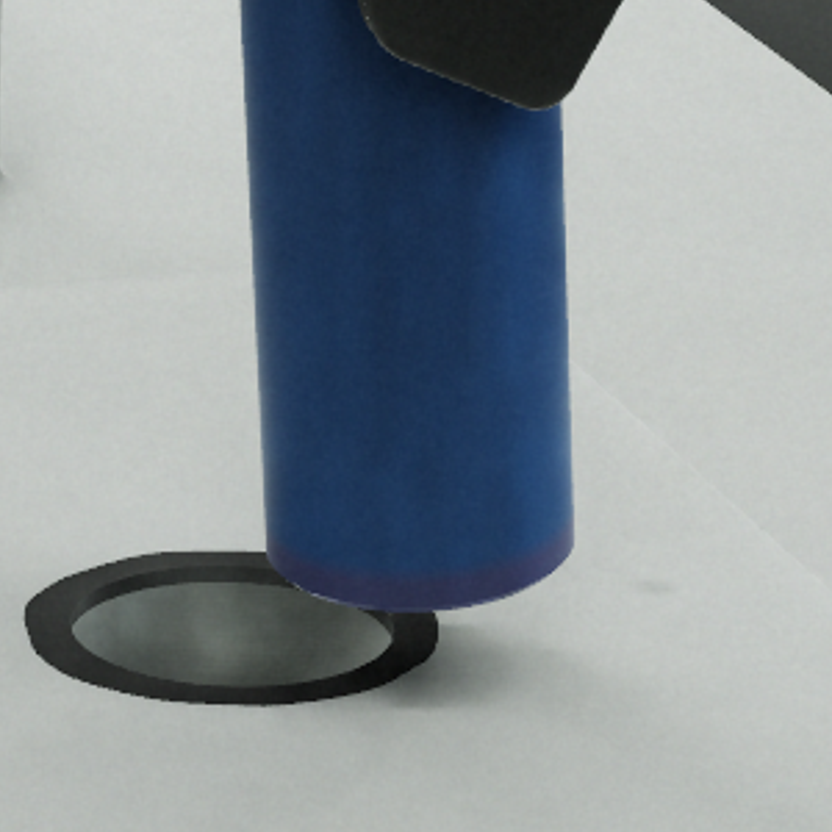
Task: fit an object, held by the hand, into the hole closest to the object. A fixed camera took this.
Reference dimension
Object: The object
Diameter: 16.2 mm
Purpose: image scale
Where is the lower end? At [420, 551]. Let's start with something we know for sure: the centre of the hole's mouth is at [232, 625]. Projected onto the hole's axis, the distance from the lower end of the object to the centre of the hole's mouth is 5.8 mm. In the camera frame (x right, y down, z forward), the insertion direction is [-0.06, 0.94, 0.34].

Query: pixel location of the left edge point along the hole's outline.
[68, 620]

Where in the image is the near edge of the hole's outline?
[228, 687]

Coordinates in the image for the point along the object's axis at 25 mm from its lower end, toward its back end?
[402, 104]

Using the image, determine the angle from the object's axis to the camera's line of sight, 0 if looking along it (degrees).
65.4 deg

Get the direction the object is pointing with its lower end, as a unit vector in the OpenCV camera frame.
[0.02, 0.92, 0.40]

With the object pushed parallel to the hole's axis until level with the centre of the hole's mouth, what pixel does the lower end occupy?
[416, 654]

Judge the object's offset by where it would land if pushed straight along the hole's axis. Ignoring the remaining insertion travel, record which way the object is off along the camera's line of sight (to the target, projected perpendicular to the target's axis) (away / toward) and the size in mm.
Toward, 3.1 mm

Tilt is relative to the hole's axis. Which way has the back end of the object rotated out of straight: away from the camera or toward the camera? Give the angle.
Toward the camera, 3.3°

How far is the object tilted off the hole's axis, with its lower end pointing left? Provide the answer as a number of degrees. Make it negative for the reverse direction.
-4.3

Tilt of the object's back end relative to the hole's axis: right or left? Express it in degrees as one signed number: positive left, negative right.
4.3

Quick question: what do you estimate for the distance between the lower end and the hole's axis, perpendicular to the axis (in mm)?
10.2 mm
